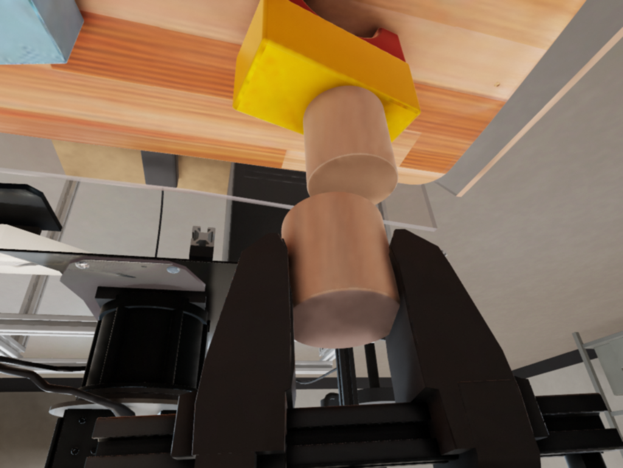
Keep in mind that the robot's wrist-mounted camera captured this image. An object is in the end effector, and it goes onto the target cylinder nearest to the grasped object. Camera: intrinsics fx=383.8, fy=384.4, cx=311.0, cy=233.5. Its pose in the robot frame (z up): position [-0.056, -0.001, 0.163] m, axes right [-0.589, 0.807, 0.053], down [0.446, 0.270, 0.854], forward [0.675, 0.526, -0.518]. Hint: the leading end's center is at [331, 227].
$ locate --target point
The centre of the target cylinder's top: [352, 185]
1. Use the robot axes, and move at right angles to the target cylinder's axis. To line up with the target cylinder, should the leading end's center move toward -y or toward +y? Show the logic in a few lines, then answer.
Move to the right ≈ 7.6 mm, along [-0.69, 0.72, 0.00]
Move further from the camera ≈ 2.2 mm, along [0.72, 0.69, 0.00]
y: 7.6 × 0.72 + 2.2 × 0.69 = 7.0 mm
=> +y

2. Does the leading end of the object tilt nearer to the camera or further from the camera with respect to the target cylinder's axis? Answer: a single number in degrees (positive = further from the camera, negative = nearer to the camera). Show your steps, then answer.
Leading end at [331, 227]
30 mm back along its center line: [343, 321]
If it were straight, that would be at [341, 329]
The difference has a component of 6.5 px nearer to the camera
At about 1.28 px/mm, that's 6.5 / 1.28 = 5.1 mm
Its back end leans asin(5.1 / 30) = 10° that way, so its leading end points further from the camera
=> 10

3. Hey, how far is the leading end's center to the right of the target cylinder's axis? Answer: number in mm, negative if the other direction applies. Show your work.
Leading end at [331, 227], target cylinder at [352, 185]
Gap along the axis ≈ 15.8 mm
Pushed straight on, it lands at [327, 184]
Its miss has a component of 24.3 px to the left
Scale that way ≈ 3.22 px/mm
Offset = 24.3 / 3.22 = 7.5 mm
=> -7.5

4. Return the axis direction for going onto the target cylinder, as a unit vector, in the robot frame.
[0.00, 0.00, -1.00]

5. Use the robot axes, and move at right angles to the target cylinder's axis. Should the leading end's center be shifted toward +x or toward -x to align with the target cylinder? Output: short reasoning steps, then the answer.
Move to the right ≈ 7.6 mm, along [-0.69, 0.72, 0.00]
Move further from the camera ≈ 2.2 mm, along [0.72, 0.69, 0.00]
x: 7.6 × -0.69 + 2.2 × 0.72 = -3.7 mm
=> -x

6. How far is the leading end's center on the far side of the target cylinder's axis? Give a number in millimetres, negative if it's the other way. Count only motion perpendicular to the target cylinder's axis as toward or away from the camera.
-2.2

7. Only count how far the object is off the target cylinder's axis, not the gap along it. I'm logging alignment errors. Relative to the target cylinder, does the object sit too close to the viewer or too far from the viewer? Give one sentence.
It sits too close to the viewer.

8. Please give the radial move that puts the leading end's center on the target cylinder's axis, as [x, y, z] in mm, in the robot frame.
[-3.7, 7.0, 0.0]

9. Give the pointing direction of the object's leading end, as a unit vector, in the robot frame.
[0.14, 0.10, -0.99]
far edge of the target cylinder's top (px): [354, 211]
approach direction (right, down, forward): [-0.05, -0.85, 0.52]
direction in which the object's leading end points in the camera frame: [-0.06, -0.75, 0.66]
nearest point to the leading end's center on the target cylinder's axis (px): [358, 228]
